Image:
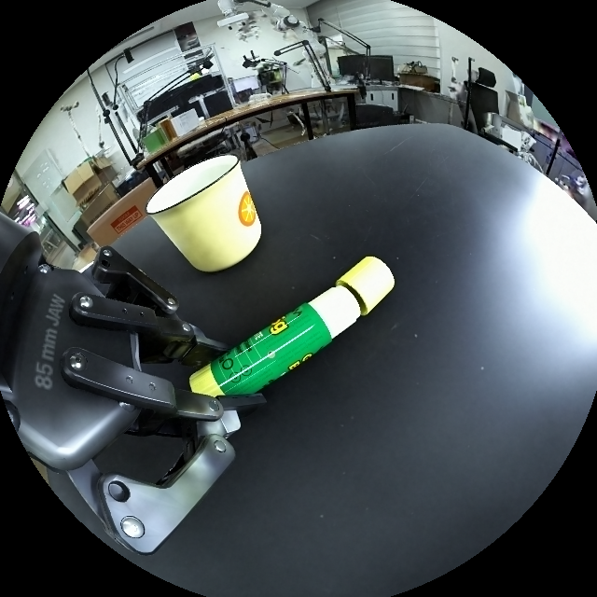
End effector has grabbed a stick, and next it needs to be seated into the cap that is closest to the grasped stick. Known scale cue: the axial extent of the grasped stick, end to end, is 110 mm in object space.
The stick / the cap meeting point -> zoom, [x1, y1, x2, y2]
[220, 280, 410, 470]
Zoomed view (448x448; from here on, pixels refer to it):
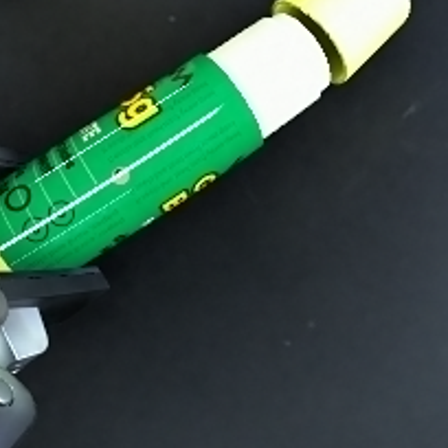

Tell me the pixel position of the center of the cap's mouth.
(307, 43)

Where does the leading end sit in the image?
(301, 50)

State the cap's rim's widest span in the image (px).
97 px

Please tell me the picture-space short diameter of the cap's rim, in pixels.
38 px

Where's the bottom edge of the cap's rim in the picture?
(339, 80)

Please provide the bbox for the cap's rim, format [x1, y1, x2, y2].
[274, 4, 343, 80]

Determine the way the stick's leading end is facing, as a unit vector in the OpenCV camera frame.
[0.82, -0.52, 0.22]

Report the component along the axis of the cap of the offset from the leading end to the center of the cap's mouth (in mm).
3.7 mm

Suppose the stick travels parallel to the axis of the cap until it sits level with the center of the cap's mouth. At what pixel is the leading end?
(310, 42)

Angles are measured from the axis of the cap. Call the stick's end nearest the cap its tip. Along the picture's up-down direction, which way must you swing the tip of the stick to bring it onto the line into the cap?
Upward

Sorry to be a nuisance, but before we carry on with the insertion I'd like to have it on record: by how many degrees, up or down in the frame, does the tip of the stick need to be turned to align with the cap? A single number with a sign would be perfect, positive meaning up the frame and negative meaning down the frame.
+6.0°

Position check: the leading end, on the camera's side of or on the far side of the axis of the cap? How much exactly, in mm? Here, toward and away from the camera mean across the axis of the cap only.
Camera's side, 1.9 mm
